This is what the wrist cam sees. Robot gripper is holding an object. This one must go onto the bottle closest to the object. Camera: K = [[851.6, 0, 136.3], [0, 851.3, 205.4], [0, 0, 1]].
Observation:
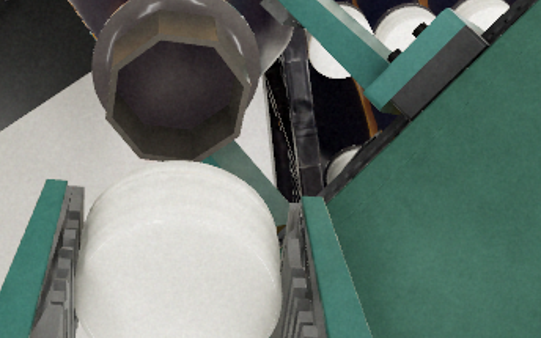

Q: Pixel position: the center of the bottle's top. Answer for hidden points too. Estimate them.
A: [176, 102]
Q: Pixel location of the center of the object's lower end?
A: [179, 242]
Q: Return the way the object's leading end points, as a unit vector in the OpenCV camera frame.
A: [0.07, -0.54, 0.84]
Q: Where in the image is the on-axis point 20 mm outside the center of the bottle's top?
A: [179, 147]
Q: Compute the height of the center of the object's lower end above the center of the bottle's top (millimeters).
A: 31
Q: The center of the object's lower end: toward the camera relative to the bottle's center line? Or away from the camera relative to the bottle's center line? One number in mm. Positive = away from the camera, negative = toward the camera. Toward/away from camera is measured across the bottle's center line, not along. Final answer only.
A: 15
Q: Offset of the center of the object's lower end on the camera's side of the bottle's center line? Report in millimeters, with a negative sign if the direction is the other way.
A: -15
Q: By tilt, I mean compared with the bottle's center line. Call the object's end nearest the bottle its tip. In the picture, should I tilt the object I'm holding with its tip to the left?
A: Yes
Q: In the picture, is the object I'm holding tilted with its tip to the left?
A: No
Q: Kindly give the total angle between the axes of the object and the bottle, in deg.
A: 4
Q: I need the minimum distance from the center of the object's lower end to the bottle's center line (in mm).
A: 15
